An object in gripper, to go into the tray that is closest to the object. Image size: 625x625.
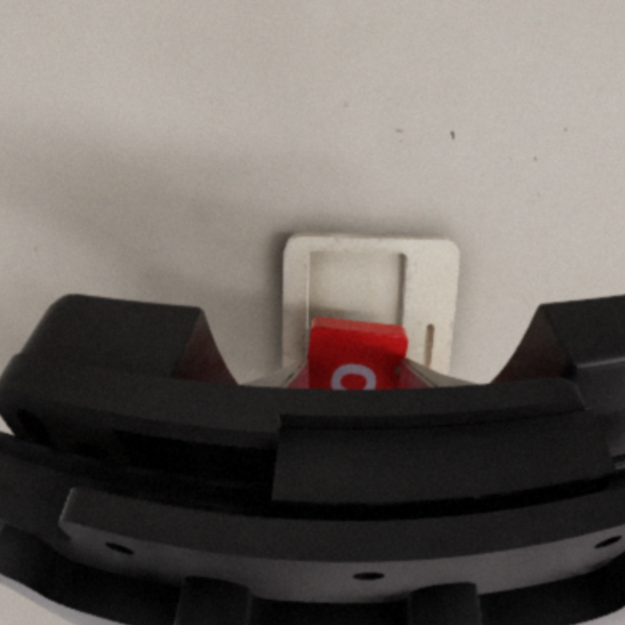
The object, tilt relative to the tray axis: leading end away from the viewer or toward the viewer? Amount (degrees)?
0°
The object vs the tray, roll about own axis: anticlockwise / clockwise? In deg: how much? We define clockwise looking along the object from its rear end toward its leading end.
clockwise, 5°
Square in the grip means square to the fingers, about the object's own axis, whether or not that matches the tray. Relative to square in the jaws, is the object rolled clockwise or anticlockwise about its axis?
clockwise
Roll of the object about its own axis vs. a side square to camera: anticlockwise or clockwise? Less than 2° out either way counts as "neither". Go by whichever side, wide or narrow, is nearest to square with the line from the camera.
clockwise
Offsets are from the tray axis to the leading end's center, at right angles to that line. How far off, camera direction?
2.7 mm too far from the camera.
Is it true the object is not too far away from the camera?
No
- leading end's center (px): (353, 362)
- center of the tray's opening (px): (353, 343)
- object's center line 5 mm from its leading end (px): (353, 369)
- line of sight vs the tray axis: 25°
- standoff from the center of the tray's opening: 10.2 mm
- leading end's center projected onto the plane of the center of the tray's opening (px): (353, 350)
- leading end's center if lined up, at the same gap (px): (354, 355)
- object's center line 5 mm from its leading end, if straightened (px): (353, 369)
